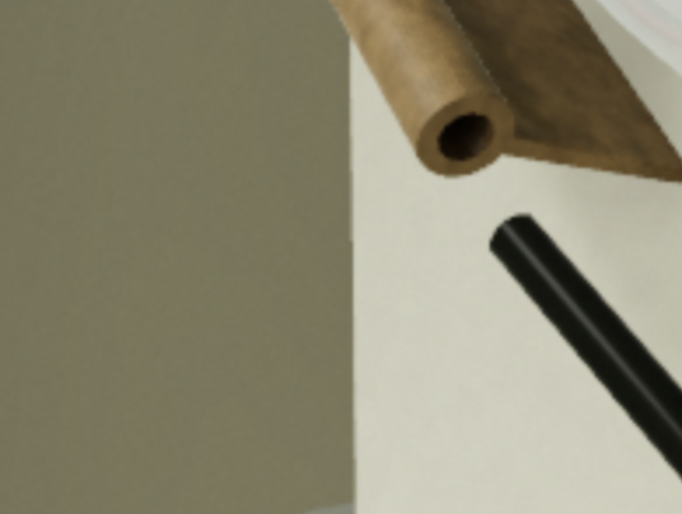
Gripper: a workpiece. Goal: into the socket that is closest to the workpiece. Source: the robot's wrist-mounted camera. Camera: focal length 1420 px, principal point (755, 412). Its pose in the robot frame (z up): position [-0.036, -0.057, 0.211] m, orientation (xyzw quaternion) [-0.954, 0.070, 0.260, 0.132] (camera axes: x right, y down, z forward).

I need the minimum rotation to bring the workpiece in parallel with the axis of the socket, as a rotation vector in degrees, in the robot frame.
[-5, -3, -7]
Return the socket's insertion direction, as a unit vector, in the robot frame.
[-0.49, 0.87, 0.00]
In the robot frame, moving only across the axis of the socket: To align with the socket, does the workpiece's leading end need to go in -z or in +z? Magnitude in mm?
-z, 1.6 mm
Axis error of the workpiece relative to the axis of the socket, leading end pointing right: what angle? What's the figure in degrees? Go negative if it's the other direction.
-8
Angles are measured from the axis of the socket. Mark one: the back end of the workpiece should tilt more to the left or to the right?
left
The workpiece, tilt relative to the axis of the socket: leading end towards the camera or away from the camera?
towards
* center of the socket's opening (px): (466, 137)
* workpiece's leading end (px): (513, 235)
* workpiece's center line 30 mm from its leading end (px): (619, 360)
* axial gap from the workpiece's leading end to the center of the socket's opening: 24.1 mm
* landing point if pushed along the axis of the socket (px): (456, 137)
